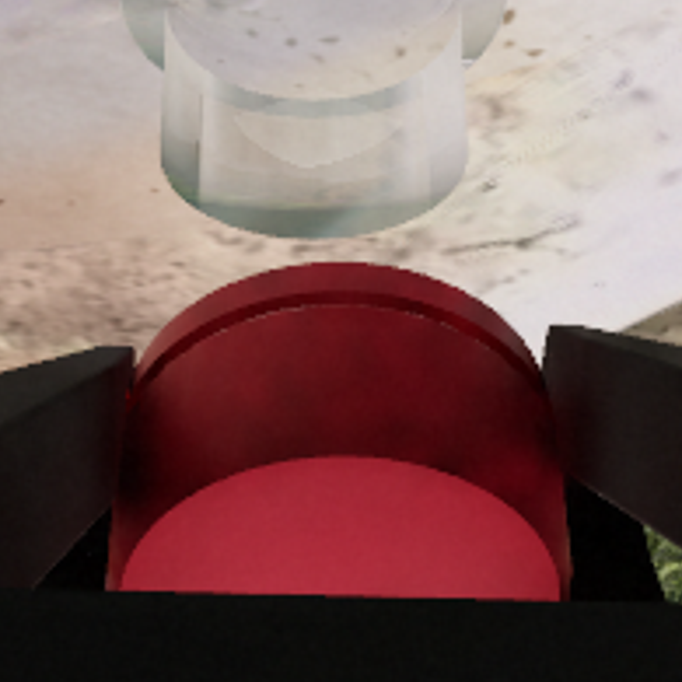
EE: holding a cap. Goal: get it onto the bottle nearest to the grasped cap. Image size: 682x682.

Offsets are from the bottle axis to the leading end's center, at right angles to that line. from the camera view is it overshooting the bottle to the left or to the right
to the right

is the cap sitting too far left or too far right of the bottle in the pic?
too far right

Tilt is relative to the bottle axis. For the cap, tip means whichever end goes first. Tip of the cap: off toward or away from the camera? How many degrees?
Away, 20.4°
